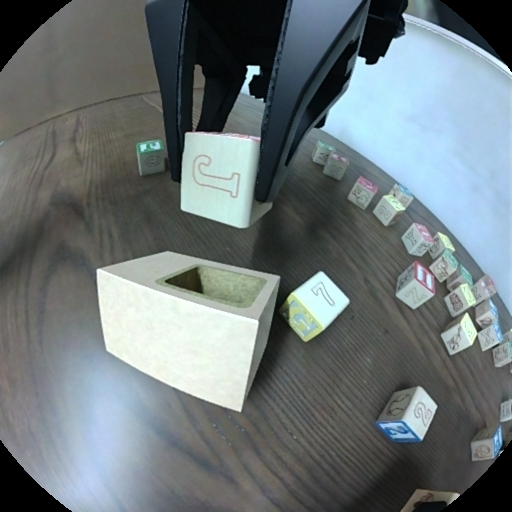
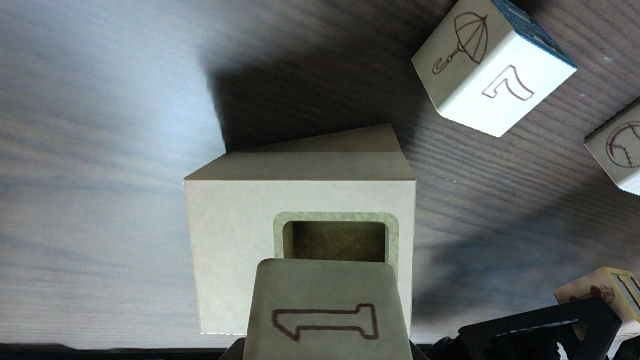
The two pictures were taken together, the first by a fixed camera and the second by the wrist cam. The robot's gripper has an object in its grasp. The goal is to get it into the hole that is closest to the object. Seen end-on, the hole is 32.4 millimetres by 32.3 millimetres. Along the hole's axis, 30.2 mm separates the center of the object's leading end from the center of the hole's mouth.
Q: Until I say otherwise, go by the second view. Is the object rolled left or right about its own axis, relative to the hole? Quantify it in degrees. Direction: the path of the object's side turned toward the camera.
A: 6° right
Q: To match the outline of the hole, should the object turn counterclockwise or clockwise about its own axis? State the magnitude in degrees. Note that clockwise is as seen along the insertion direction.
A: 6° counterclockwise
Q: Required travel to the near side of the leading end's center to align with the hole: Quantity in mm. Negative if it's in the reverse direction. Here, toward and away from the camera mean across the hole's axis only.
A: -6.4
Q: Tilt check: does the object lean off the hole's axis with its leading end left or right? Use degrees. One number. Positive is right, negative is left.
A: -8
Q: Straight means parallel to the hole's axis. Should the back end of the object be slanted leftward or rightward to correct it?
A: It should be slanted leftward.
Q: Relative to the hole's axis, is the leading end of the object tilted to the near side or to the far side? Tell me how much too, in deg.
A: 20° to the near side
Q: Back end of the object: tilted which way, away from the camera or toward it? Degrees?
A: Away from the camera, 20°
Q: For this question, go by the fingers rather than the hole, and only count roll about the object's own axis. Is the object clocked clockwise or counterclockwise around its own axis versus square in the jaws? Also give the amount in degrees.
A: 5° clockwise
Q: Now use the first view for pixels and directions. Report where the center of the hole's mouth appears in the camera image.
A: (216, 281)
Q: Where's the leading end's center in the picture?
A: (228, 207)
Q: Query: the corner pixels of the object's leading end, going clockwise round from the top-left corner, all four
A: (177, 209), (217, 192), (273, 207), (245, 230)
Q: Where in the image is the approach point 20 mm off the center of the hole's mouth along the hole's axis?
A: (222, 232)
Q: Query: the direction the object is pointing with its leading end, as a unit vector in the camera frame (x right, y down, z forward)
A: [-0.15, 0.83, 0.54]
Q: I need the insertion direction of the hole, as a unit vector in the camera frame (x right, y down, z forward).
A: [-0.16, 0.97, 0.19]
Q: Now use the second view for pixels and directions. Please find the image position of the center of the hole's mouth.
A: (335, 270)
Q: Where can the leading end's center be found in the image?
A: (322, 304)
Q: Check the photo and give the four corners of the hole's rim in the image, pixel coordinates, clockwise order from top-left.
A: (281, 220), (389, 221), (387, 318), (286, 315)
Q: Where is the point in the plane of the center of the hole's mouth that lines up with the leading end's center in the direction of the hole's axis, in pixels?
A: (331, 250)
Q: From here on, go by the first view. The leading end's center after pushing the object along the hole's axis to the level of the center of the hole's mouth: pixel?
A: (219, 276)
